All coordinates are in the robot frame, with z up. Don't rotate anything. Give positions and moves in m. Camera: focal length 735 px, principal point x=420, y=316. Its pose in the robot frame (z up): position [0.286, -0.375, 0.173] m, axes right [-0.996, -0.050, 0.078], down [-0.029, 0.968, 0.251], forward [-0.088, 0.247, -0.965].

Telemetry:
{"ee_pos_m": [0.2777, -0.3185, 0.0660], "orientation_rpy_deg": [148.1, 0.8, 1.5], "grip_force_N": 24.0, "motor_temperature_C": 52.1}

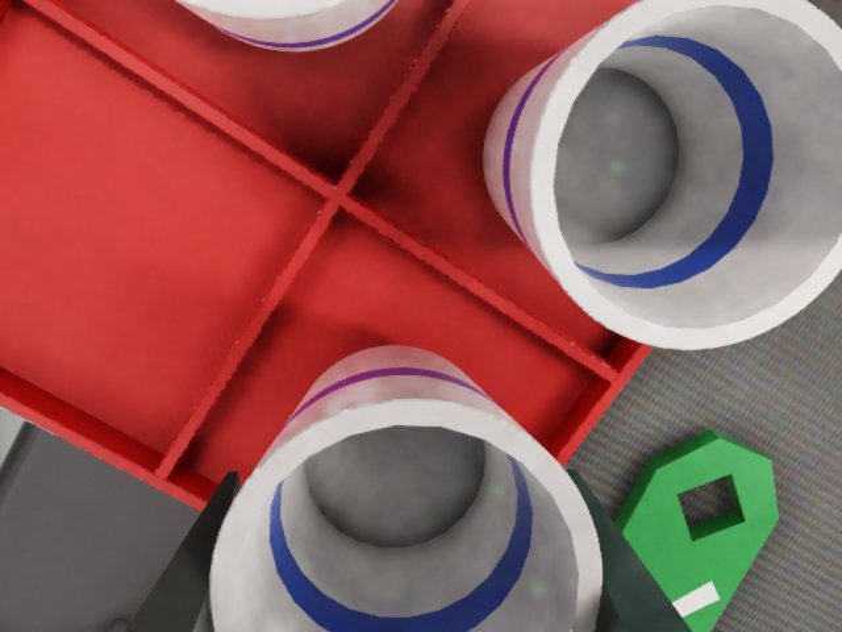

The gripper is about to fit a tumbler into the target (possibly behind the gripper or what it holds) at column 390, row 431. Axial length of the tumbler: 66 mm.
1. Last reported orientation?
[148.1, 0.8, 1.5]

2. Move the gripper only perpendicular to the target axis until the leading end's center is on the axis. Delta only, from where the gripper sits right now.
[0.0003, 0.0011, 0.0000]
